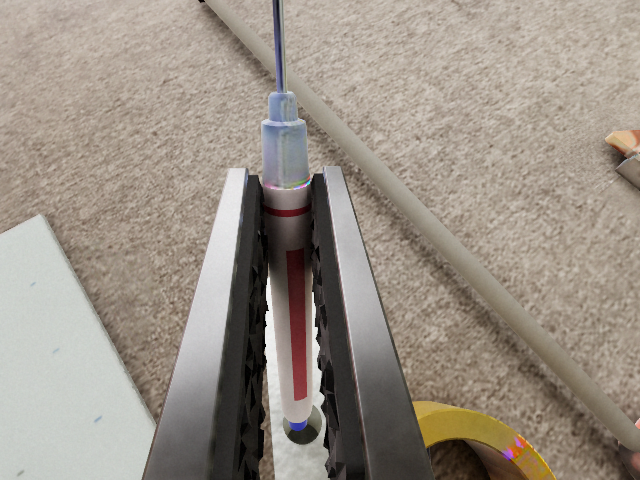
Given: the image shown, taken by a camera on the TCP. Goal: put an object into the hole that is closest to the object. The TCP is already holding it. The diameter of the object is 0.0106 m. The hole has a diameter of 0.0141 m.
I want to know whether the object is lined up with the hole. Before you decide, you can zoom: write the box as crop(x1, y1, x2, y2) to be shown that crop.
crop(240, 320, 400, 480)
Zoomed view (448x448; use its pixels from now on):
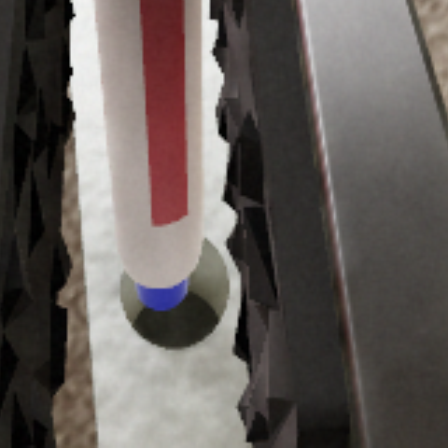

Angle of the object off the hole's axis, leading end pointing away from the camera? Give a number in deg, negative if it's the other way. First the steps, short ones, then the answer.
Leading end at (162, 287)
30 mm back along its center line: (155, 134)
If it were straight, that would be at (156, 198)
The difference has a component of 66.9 px away from the camera
At about 9.45 px/mm, that's 66.9 / 9.45 = 7.1 mm
Its back end leans asin(7.1 / 30) = 14° that way, so its leading end points toward the camera
Answer: -14

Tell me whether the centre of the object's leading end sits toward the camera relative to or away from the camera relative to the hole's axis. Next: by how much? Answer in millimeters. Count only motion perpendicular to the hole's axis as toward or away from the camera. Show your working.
Leading end at (162, 287), hole at (175, 286)
Gap along the axis ≈ 1.1 mm
Pushed straight in, it lands at (162, 290)
Its miss has a component of 2.6 px toward the camera
Scale that way ≈ 8.63 px/mm
Offset = 2.6 / 8.63 = 0.3 mm
Answer: Toward, 0.3 mm

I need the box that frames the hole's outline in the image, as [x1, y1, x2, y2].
[119, 227, 229, 349]

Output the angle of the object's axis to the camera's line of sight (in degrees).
29°

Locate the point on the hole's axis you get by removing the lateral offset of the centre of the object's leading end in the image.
(174, 283)
